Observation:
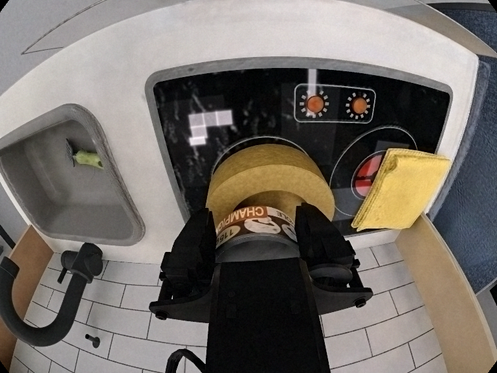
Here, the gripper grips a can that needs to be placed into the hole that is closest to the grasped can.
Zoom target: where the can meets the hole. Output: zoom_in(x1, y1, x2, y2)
zoom_in(120, 130, 350, 360)
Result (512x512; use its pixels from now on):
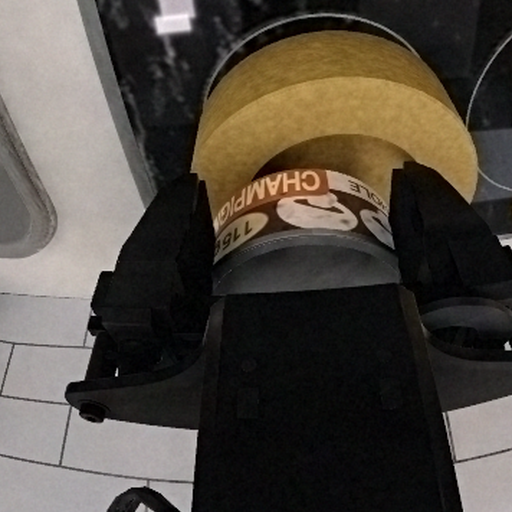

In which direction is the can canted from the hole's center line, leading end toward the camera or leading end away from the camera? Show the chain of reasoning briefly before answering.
If it were straight, the can would be seen about 51° from end-on
It's seen about 44° from end-on
Its back end leans 51 - 44 = 7° toward the camera, so its leading end points away from the camera
Answer: Away

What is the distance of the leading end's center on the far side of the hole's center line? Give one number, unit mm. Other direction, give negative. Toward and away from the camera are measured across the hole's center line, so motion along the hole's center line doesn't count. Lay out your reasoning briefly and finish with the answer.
Leading end at (303, 243), hole at (336, 206)
Gap along the axis ≈ 11.5 mm
Pushed straight in, it lands at (301, 218)
Its miss has a component of 7.9 px away from the camera
Scale that way ≈ 1.87 px/mm
Offset = 7.9 / 1.87 = 4.2 mm
Answer: 4.2
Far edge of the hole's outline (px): (340, 260)
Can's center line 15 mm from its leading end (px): (305, 275)
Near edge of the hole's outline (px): (331, 134)
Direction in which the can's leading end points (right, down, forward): [-0.02, -0.50, 0.87]
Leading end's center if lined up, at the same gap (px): (340, 230)
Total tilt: 7°
